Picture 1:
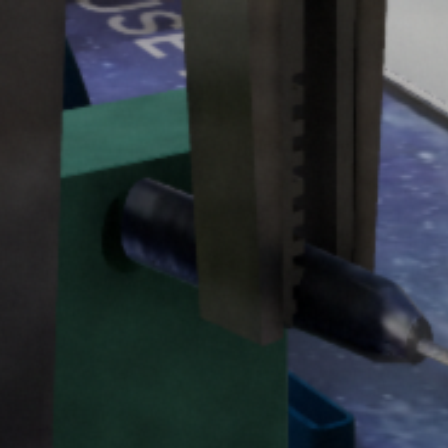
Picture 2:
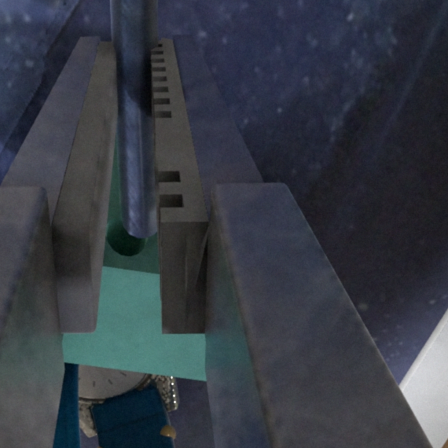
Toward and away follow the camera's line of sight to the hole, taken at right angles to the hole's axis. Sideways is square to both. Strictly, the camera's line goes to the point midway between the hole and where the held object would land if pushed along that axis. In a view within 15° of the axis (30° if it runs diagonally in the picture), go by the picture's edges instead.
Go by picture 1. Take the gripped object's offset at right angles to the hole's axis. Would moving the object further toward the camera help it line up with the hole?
No
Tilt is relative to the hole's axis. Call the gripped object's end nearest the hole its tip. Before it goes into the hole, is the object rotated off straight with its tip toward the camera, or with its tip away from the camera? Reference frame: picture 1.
It's rotated with its tip toward the camera.
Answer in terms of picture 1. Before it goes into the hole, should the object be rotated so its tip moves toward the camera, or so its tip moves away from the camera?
It should be rotated so its tip moves away from the camera.
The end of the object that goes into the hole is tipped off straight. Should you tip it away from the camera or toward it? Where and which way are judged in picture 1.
away
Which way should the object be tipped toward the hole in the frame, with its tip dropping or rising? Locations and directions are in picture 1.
rising
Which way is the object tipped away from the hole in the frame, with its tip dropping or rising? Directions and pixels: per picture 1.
dropping
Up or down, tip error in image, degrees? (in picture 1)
Down 8°
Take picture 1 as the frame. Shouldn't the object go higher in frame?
No
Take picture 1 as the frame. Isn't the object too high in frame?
Yes
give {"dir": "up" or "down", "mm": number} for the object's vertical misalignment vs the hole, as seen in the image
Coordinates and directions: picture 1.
{"dir": "up", "mm": 2.5}
